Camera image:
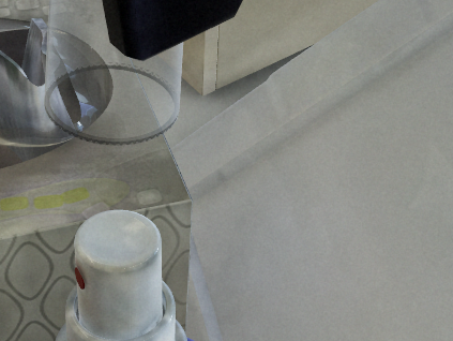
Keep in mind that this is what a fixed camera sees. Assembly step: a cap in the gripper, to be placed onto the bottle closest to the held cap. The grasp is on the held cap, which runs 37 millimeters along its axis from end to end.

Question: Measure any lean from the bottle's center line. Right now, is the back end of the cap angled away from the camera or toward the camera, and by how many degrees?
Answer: Away from the camera, 5 degrees
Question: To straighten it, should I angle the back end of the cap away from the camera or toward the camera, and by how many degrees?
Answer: Toward the camera, 5 degrees
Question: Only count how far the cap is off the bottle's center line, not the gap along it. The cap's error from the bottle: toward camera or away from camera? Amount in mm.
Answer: Away from camera, 3.0 mm.
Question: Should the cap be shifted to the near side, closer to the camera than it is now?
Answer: Yes
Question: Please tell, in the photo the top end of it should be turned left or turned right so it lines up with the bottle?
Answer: left
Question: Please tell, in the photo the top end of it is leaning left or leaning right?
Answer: right
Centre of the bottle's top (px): [117, 237]
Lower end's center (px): [112, 104]
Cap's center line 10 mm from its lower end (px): [114, 55]
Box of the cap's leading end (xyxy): [44, 66, 179, 145]
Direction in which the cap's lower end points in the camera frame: [-0.10, 0.75, 0.65]
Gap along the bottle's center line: 29.6 mm
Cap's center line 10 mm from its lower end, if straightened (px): [110, 58]
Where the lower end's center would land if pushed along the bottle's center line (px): [116, 226]
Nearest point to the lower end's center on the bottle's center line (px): [113, 115]
